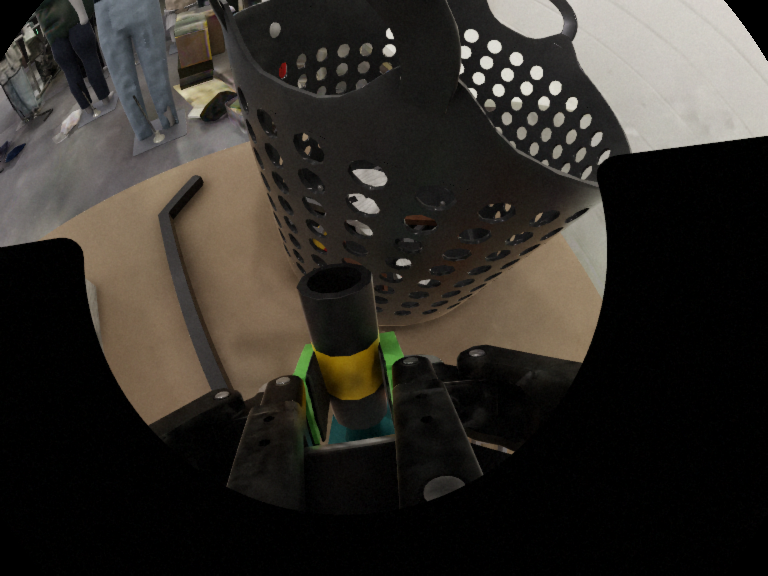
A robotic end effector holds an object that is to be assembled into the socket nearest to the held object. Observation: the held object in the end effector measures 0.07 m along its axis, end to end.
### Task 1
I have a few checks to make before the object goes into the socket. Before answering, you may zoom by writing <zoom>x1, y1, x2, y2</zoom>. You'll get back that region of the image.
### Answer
<zoom>250, 250, 500, 500</zoom>
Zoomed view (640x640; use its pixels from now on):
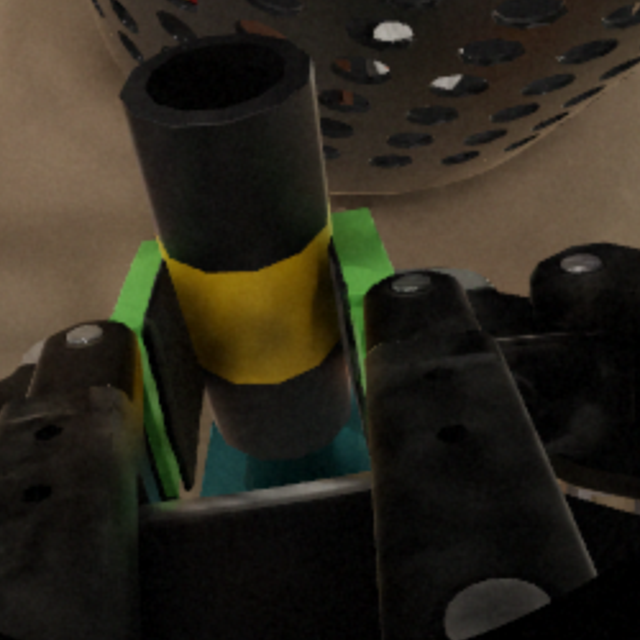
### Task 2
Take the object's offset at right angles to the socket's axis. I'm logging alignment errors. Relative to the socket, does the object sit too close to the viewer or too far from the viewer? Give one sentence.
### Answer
It sits too far from the viewer.
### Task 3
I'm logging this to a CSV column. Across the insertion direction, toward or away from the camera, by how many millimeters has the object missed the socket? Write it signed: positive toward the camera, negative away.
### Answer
-3
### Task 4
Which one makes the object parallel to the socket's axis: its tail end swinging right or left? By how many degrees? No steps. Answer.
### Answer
right, 2°
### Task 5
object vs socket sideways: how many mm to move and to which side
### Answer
3 mm, right
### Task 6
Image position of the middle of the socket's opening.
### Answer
x=310, y=470
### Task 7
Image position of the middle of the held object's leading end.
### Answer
x=282, y=404
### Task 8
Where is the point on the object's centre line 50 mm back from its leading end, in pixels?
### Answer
x=237, y=193
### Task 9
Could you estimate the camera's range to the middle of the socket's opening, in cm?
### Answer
16.5 cm
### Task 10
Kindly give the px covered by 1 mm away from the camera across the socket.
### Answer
3.9
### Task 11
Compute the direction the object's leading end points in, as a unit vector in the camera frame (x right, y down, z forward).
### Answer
[0.08, 0.87, 0.49]
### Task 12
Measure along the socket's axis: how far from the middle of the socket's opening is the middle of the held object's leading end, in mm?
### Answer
19 mm
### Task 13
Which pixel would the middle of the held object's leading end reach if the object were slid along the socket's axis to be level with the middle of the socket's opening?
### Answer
x=293, y=461
